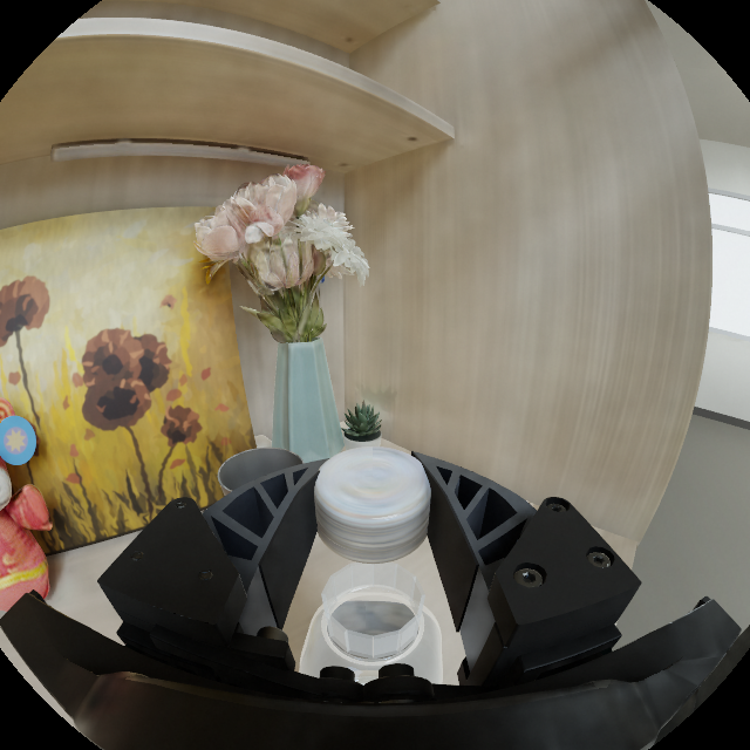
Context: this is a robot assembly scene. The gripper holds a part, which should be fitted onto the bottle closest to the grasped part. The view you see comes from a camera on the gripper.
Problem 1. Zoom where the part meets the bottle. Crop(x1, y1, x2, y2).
crop(240, 410, 510, 680)
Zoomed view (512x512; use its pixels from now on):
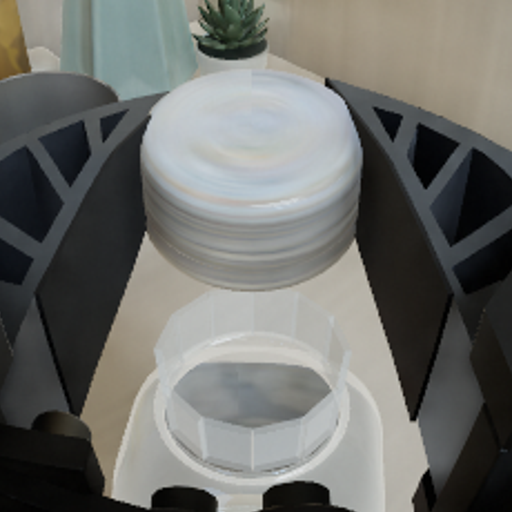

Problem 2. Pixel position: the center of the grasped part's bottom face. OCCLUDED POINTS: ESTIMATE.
[252, 208]

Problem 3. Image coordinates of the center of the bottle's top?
[252, 353]

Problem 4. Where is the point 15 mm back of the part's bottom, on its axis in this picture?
[251, 151]

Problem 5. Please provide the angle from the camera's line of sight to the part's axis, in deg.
43

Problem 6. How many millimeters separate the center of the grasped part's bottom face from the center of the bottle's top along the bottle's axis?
17 mm

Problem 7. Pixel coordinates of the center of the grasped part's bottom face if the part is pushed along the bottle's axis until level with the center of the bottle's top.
[252, 267]

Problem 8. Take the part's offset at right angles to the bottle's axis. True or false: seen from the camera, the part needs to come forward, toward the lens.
True

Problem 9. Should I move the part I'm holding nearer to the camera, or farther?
I should move it nearer.

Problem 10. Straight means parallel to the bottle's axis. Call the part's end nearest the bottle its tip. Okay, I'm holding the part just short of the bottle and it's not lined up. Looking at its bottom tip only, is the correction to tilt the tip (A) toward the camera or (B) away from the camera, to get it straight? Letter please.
A

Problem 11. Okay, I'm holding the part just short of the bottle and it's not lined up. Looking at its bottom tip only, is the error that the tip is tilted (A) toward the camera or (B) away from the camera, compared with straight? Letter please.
B

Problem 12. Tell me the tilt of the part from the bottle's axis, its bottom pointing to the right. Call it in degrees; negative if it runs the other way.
0
